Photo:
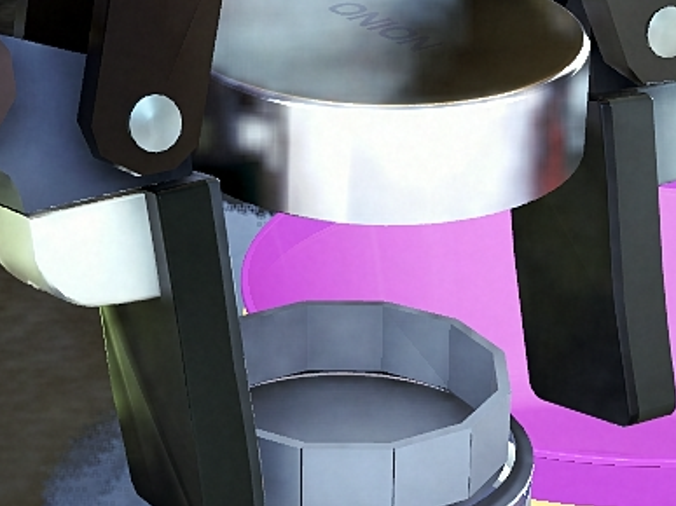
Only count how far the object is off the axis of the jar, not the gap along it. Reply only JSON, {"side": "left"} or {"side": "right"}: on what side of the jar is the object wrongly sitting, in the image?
{"side": "right"}
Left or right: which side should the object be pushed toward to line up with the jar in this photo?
left
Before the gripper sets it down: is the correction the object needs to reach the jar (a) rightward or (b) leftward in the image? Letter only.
b
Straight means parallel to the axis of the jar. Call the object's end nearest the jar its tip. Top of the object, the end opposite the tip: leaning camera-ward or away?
Camera-ward
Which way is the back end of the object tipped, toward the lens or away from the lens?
Toward the lens
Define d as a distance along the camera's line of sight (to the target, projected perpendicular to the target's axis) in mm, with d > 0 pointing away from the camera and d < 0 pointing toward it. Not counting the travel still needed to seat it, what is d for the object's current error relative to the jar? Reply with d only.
-1.6
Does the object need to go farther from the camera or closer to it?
Farther from the camera, by 1.6 mm.
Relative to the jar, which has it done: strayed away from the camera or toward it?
toward
